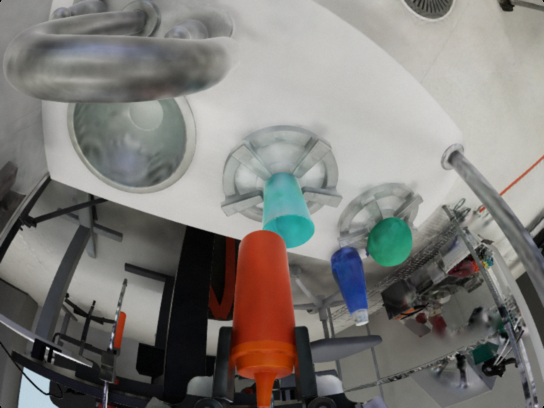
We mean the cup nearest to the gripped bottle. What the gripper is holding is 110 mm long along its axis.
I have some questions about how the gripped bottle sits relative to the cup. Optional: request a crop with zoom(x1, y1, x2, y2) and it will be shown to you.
zoom(140, 80, 450, 390)
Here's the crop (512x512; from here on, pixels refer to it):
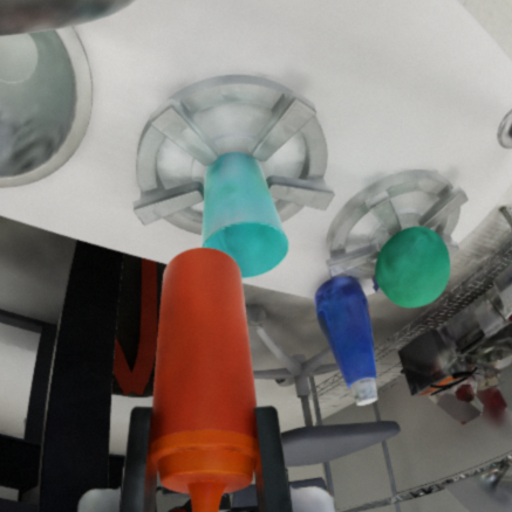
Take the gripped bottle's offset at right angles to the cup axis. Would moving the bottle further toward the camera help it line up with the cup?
No
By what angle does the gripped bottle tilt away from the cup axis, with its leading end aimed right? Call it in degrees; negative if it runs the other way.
-1
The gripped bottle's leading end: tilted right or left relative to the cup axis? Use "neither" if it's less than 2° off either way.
neither
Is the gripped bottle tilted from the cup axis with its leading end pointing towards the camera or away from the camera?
Away
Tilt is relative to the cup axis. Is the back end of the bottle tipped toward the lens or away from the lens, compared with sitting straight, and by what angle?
Toward the lens, 14°
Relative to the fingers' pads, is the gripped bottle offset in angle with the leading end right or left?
Left
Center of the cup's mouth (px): [245, 252]
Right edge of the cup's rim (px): [286, 247]
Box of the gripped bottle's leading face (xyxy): [163, 245, 240, 305]
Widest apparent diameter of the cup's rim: 84 px
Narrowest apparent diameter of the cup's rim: 53 px
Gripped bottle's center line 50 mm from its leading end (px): [207, 366]
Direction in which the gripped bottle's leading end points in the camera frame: [-0.07, -0.48, 0.87]
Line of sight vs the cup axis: 51°
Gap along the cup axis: 3.04 cm
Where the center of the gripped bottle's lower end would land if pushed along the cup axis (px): [199, 228]
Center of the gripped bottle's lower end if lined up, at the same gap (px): [251, 299]
